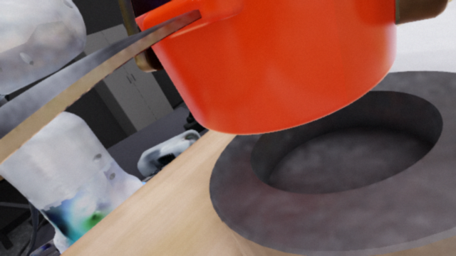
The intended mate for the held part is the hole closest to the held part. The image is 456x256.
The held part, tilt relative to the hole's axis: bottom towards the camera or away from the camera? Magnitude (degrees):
away, 8 deg
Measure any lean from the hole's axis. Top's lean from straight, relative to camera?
8° toward the camera.
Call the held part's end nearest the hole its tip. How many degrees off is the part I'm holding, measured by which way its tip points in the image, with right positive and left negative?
-4°
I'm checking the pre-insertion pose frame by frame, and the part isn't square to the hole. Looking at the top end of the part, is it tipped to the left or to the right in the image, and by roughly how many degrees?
To the right, about 4°
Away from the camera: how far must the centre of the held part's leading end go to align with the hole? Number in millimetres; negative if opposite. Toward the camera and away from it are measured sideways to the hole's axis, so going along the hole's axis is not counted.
9.1
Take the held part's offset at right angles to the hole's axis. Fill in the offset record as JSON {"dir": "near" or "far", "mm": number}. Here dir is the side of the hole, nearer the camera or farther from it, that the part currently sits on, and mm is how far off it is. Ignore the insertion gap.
{"dir": "near", "mm": 9.1}
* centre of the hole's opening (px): (329, 132)
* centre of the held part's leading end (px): (281, 76)
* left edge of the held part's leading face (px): (197, 105)
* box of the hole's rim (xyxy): [250, 90, 441, 193]
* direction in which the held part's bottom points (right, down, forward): [0.38, 0.78, 0.49]
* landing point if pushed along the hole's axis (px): (310, 151)
